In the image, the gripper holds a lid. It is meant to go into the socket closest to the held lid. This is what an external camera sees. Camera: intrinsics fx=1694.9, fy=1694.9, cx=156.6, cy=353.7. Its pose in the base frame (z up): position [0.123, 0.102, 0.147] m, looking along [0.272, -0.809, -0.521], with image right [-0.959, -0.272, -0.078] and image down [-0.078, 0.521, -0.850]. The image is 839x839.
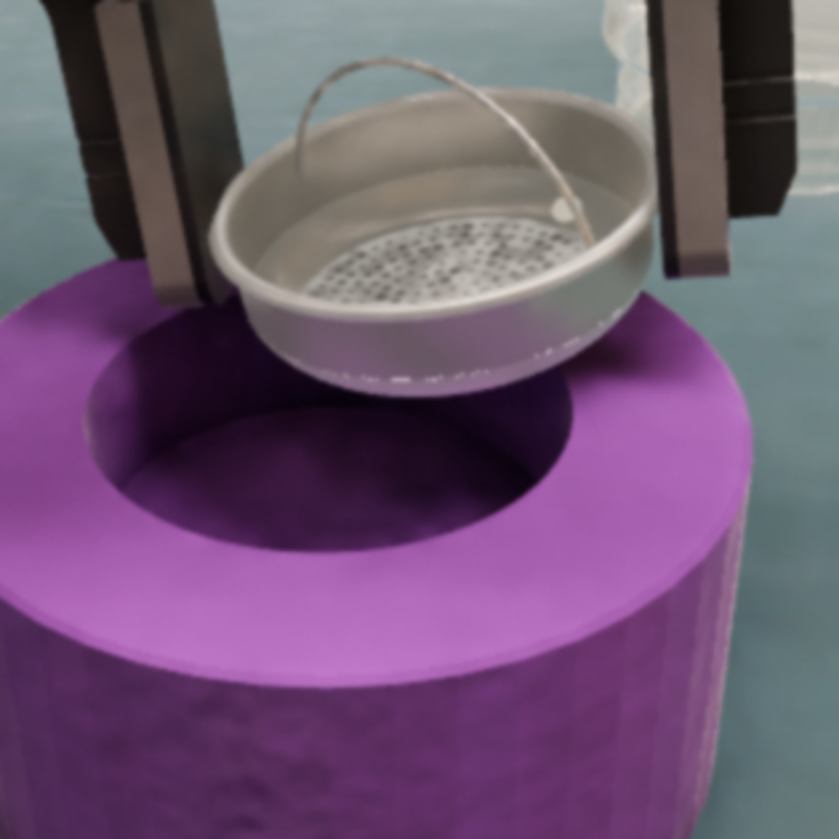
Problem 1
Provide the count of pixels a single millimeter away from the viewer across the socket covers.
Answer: 5.0
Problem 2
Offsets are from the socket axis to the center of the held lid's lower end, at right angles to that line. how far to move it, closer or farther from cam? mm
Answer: closer, 16.9 mm
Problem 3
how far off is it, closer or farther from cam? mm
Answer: farther, 16.9 mm
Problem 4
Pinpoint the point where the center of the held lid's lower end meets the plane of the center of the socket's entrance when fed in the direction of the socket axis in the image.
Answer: (449, 322)
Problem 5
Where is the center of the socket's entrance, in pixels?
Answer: (324, 401)
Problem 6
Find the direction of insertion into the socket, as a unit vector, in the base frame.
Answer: [0.00, 0.00, -1.00]
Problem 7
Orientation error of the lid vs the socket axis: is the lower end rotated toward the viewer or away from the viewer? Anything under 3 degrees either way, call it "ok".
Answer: ok
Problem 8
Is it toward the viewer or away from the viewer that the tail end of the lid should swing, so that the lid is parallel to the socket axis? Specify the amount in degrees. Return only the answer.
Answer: 1 degree away
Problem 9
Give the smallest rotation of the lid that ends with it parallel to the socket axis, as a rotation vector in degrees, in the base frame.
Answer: [3, -8, 0]
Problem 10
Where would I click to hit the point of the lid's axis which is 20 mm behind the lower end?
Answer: (425, 149)
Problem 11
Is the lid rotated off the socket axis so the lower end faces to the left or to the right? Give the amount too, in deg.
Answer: 9 degrees right
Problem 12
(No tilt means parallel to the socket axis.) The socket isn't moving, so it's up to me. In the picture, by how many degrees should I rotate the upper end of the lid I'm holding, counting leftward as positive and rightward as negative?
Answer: -9°
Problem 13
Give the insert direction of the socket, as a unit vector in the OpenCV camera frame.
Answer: [0.08, 0.85, 0.52]
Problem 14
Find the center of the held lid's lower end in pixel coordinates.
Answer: (450, 301)
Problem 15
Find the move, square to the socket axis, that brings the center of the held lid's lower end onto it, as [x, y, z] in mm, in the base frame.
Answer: [11.3, 19.1, 0.0]
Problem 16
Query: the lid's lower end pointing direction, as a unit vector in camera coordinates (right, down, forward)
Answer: [0.23, 0.83, 0.52]
